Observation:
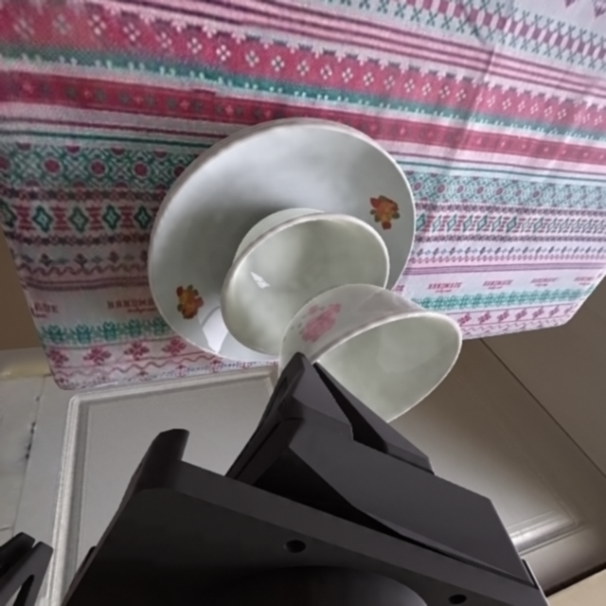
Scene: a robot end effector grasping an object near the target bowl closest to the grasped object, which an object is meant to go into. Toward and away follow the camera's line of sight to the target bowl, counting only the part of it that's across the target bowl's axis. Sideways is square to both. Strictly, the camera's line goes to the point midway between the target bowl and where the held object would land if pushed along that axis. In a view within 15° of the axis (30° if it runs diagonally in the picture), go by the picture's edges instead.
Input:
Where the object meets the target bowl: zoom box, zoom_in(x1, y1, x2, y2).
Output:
zoom_in(120, 100, 410, 390)
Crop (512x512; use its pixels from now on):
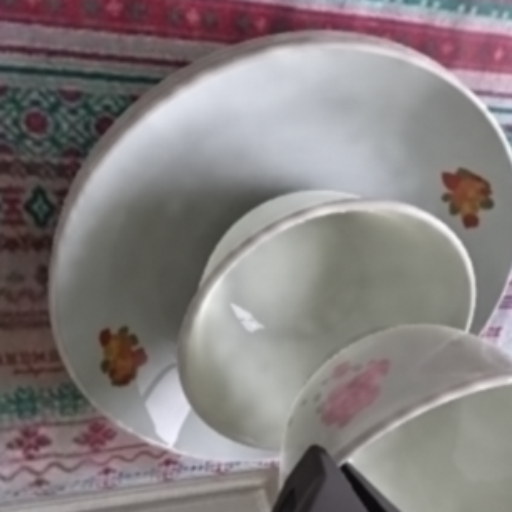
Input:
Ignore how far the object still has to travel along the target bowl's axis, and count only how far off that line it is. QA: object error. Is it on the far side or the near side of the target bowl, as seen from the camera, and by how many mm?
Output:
Far side, 15.1 mm
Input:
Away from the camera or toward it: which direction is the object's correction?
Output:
Toward the camera.
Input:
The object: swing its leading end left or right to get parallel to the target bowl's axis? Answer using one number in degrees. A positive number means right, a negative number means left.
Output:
1
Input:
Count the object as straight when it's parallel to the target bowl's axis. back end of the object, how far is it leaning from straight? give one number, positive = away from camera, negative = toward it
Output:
+4°
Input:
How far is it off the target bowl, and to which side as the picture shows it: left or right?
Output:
4.3 mm to the right
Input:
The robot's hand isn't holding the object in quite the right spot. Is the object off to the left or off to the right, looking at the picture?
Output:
It's off to the right.
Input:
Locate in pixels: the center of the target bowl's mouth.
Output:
(336, 343)
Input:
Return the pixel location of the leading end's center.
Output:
(372, 383)
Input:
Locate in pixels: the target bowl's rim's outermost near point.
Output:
(275, 234)
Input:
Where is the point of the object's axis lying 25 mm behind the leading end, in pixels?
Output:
(403, 436)
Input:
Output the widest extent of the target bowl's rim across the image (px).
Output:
296
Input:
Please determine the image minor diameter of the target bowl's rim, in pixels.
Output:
213
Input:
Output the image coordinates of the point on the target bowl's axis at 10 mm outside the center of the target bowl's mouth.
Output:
(345, 361)
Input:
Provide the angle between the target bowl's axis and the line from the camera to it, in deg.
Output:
44
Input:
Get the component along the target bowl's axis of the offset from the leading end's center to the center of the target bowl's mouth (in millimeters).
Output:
11.0
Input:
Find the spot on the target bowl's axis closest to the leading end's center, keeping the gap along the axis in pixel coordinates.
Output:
(346, 363)
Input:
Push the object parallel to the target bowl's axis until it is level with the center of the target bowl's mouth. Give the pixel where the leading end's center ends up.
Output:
(361, 363)
